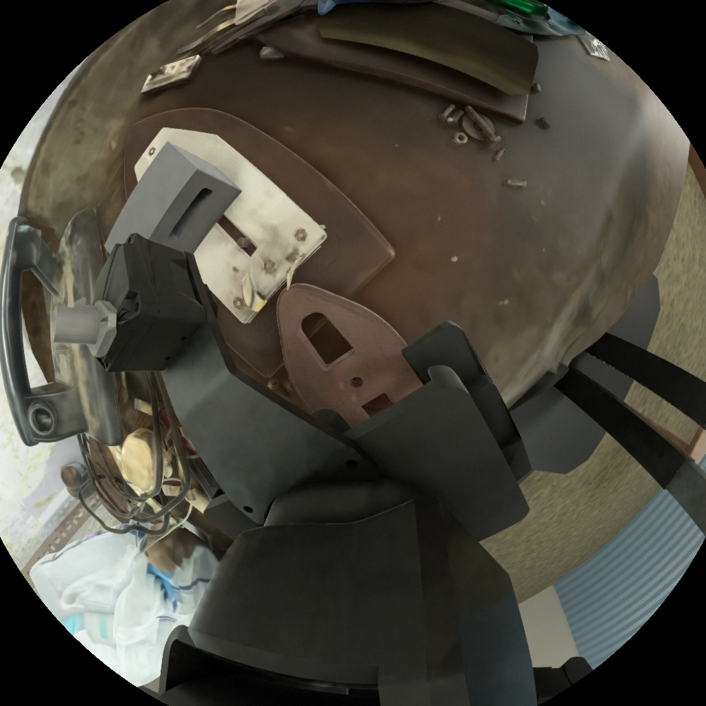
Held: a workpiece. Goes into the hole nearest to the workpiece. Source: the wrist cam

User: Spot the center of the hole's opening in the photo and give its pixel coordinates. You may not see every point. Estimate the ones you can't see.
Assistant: [189, 214]

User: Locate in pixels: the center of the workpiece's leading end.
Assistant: [285, 287]

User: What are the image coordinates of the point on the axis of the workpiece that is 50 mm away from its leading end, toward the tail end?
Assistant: [338, 356]

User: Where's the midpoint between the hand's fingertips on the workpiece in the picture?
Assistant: [368, 392]

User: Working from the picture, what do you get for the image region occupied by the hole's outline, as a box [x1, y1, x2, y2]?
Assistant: [166, 187, 213, 239]

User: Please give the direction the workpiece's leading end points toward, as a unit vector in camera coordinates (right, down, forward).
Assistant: [-0.58, -0.77, -0.26]

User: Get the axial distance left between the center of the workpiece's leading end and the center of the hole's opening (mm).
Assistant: 67 mm

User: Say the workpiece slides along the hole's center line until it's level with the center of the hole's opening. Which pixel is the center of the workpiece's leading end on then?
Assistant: [212, 213]

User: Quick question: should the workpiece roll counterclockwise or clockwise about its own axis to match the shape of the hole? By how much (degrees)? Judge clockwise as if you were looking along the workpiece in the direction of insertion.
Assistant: counterclockwise, 1°

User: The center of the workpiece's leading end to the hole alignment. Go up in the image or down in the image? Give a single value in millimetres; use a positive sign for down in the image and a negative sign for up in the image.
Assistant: 10

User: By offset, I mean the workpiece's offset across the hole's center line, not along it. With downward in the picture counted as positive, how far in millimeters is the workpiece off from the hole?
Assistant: -10 mm

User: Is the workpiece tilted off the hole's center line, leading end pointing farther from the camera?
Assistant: no

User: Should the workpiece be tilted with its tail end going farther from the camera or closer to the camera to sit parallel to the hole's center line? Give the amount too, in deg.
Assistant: closer, 4°

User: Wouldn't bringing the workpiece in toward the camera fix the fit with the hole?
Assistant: Yes
